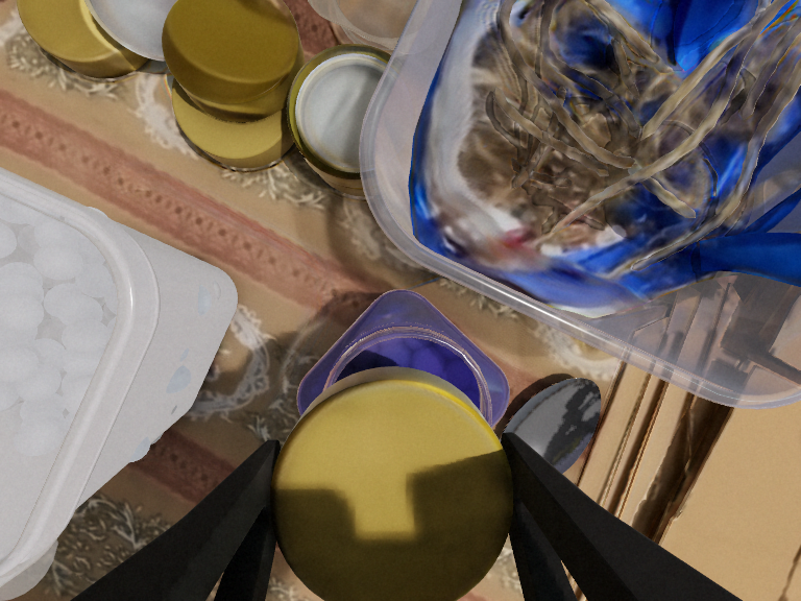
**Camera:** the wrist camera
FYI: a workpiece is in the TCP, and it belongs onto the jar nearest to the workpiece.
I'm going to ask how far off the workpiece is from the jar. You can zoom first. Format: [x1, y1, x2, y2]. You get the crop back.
[150, 231, 520, 601]
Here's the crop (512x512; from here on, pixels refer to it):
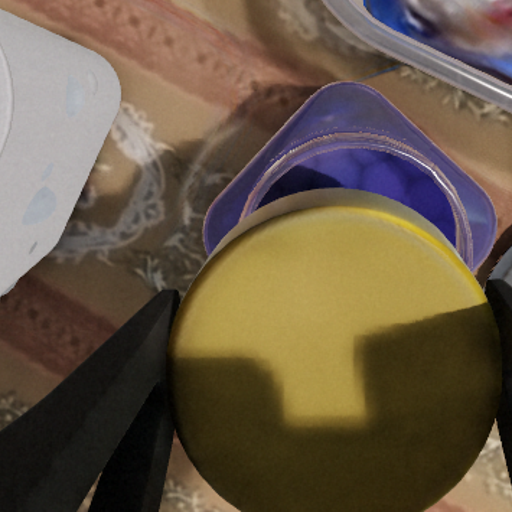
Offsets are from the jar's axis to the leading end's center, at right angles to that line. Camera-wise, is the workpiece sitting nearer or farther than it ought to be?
farther
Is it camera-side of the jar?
No.
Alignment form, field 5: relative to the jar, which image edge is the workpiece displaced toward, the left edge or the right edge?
Left edge
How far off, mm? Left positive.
5.2 mm
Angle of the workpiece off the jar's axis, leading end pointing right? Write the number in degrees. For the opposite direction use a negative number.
0
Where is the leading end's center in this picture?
(334, 333)
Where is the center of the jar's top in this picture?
(355, 258)
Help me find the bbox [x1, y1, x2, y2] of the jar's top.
[236, 140, 472, 375]
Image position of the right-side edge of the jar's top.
(473, 249)
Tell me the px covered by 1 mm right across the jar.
4.6
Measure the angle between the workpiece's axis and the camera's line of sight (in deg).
25 degrees
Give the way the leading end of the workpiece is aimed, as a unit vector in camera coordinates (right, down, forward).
[-0.02, -0.04, 1.00]
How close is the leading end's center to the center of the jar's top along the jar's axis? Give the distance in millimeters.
13.4 mm
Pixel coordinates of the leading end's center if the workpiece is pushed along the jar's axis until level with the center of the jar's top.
(334, 305)
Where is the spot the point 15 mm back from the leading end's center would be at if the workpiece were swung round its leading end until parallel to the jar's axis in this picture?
(335, 373)
